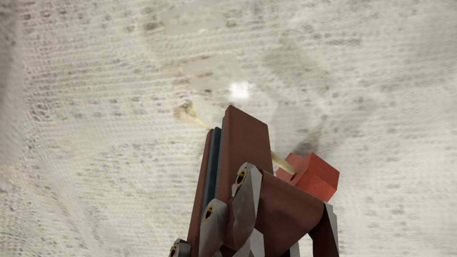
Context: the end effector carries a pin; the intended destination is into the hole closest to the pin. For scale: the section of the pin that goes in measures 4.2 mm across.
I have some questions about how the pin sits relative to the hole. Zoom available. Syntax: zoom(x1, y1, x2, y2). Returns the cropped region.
zoom(240, 100, 340, 200)
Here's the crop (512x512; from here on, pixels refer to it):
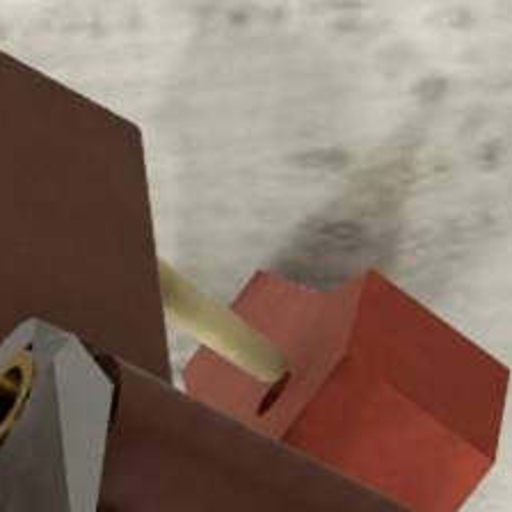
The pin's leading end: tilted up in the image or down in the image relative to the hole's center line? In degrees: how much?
up, 1 deg
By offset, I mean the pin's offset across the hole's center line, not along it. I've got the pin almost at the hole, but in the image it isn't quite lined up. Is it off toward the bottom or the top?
top
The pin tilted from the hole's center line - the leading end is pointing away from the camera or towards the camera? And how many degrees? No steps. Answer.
away, 13 deg
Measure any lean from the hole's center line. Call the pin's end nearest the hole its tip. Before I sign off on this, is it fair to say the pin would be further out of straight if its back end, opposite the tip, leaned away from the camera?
No
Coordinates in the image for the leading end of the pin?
[279, 371]
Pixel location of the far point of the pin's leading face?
[272, 366]
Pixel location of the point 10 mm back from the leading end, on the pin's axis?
[198, 314]
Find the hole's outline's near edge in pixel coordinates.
[278, 397]
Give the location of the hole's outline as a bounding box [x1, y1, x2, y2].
[256, 371, 290, 416]
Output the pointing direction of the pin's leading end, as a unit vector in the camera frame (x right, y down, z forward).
[0.79, 0.56, 0.25]
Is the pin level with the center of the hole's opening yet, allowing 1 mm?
yes
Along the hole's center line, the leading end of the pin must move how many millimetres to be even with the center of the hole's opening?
0.8 mm
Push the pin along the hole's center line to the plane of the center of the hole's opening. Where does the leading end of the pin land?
[286, 376]
